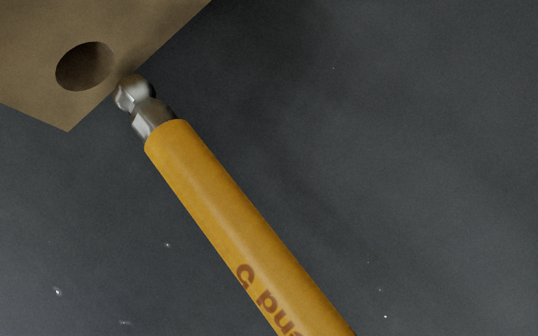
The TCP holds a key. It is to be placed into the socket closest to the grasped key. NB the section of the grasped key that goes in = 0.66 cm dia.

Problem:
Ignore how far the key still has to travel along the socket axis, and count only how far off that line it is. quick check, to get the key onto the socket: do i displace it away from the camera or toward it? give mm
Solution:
toward the camera, 6.0 mm

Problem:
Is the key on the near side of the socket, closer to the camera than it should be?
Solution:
No

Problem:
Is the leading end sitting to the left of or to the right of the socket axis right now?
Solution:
right

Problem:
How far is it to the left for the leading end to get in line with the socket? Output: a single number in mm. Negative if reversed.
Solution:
3.2
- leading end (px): (127, 85)
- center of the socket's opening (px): (86, 67)
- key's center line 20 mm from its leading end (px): (197, 177)
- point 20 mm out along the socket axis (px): (159, 164)
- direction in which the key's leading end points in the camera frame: [-0.60, -0.72, 0.34]
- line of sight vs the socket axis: 49°
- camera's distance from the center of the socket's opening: 7.6 cm
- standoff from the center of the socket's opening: 2.2 mm
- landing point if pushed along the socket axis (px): (120, 76)
